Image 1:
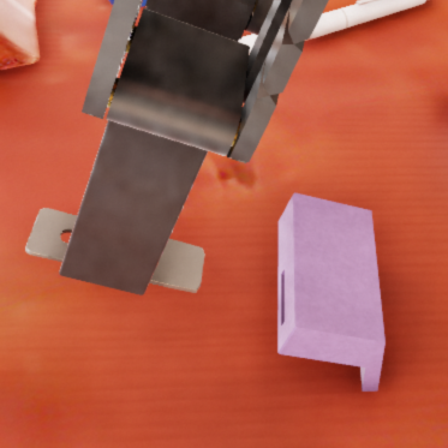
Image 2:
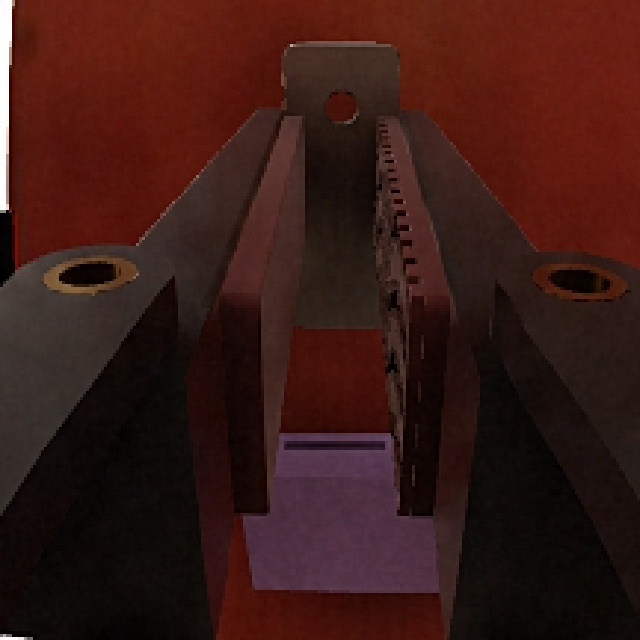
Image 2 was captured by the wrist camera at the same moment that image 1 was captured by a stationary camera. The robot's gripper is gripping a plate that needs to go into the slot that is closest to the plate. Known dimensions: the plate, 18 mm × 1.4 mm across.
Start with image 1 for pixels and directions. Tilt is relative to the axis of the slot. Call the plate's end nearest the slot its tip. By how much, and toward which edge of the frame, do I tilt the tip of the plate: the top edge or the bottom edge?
3° toward the top edge
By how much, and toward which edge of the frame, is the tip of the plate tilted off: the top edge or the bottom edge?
3° toward the bottom edge
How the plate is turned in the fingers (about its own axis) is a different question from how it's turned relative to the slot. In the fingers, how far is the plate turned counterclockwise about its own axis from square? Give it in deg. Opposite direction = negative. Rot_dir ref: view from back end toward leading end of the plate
2
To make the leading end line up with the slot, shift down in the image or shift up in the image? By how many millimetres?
3.3 mm down
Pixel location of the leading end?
(202, 270)
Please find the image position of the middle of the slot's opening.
(282, 297)
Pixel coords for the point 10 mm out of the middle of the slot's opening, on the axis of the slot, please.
(251, 291)
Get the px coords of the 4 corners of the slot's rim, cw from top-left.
(284, 269), (284, 321), (281, 326), (281, 274)
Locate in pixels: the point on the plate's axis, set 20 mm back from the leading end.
(134, 254)
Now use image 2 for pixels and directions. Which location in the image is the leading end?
(339, 327)
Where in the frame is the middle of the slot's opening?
(335, 446)
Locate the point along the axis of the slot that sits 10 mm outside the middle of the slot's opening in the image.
(332, 400)
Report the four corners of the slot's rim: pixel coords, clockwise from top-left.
(286, 441), (386, 442), (386, 449), (284, 449)
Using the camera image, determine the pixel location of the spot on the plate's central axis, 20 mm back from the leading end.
(340, 216)
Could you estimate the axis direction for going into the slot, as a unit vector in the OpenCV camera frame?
[0.05, 0.93, 0.35]
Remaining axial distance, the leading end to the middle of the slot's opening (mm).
25.7 mm
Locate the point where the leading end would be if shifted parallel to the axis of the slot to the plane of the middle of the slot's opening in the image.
(347, 452)
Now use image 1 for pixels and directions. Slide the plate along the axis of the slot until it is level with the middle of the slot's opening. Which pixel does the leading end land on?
(285, 286)
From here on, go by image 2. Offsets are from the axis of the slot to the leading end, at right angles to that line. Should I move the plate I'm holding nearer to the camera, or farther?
I should move it farther.
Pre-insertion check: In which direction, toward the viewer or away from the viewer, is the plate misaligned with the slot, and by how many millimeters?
Toward the viewer, 2.5 mm
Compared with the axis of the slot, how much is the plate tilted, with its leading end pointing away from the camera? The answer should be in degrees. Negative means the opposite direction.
1
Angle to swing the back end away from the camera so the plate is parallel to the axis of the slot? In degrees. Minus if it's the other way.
1
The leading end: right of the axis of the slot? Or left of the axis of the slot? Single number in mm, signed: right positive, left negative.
2.2
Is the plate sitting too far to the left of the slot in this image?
No
